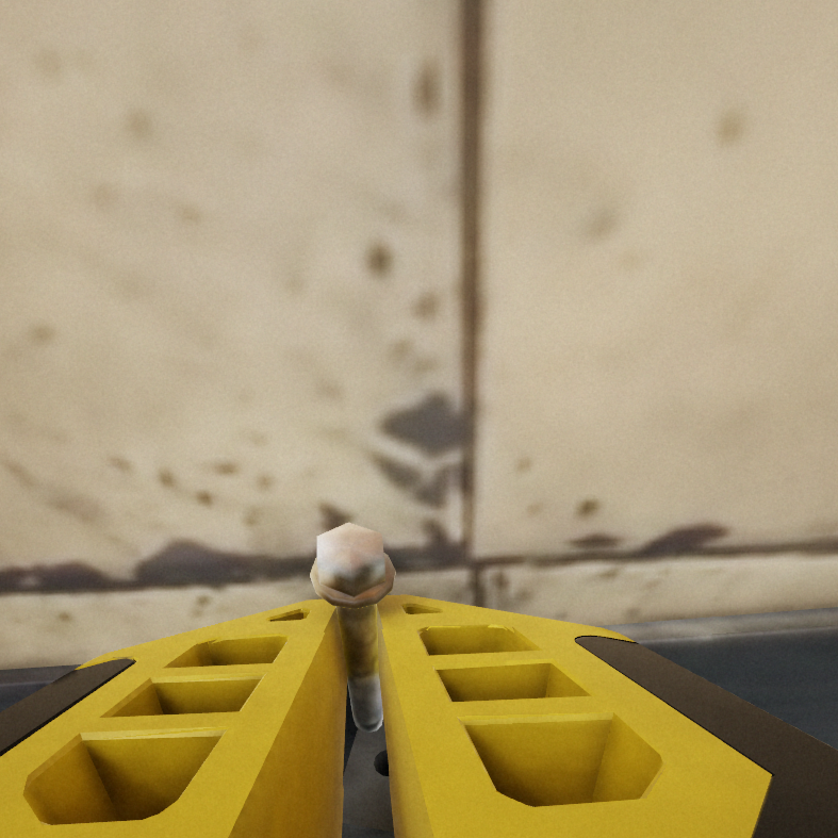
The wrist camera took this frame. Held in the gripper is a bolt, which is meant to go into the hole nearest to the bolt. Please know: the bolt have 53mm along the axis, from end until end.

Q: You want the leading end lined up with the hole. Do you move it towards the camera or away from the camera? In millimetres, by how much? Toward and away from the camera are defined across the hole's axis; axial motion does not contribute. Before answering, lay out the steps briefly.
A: Leading end at (368, 718), hole at (389, 762)
Gap along the axis ≈ 11.7 mm
Pushed straight in, it lands at (376, 753)
Its miss has a component of 12.1 px away from the camera
Scale that way ≈ 4.08 px/mm
Offset = 12.1 / 4.08 = 3.0 mm
=> Towards, 3.0 mm

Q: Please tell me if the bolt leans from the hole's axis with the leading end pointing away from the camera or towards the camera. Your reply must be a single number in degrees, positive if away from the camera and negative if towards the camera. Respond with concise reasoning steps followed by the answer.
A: If it were straight, the bolt would be seen about 39° from end-on
It's seen about 23° from end-on
Its rear end leans 39 - 23 = 16° towards the camera, so its leading end points away from the camera
=> 16

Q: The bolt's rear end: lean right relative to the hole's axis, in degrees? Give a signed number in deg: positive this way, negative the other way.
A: 3
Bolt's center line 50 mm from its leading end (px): (351, 561)
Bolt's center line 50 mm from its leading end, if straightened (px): (318, 507)
